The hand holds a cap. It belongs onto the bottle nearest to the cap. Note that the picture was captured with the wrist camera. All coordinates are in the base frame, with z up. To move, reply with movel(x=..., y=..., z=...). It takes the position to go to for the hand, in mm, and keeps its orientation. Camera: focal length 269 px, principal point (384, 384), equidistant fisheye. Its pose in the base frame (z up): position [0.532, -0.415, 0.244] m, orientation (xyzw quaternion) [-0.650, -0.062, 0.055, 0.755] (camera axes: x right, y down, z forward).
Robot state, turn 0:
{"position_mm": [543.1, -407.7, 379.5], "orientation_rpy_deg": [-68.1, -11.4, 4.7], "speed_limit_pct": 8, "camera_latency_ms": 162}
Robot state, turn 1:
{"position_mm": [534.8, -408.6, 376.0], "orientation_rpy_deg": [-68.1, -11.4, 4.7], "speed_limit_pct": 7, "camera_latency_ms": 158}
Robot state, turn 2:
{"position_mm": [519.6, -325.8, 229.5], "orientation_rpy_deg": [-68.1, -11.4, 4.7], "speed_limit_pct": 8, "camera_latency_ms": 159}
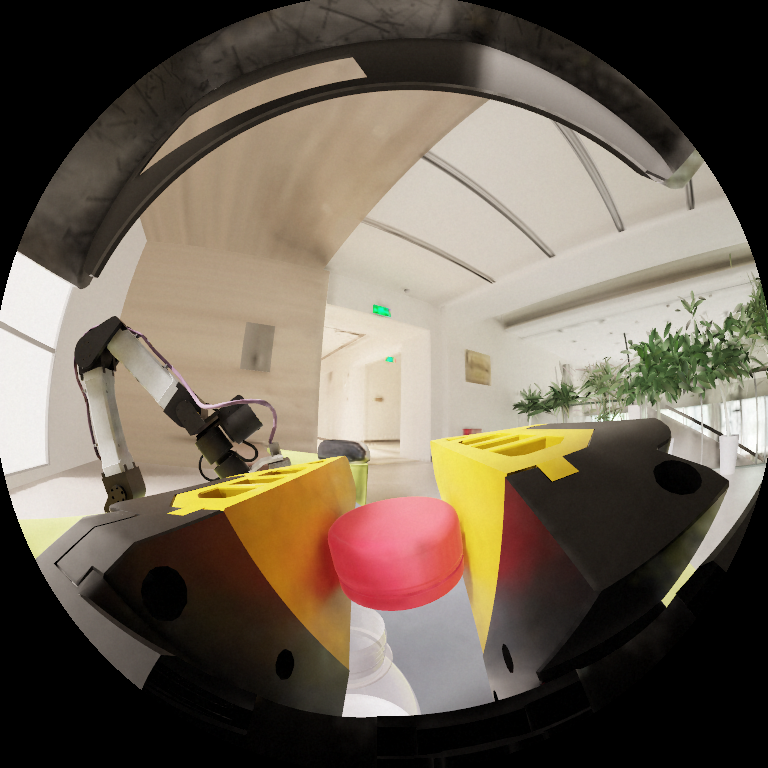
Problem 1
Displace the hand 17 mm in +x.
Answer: movel(x=536.6, y=-325.8, z=229.5)
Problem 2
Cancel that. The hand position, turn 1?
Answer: [534.8, -408.6, 376.0]
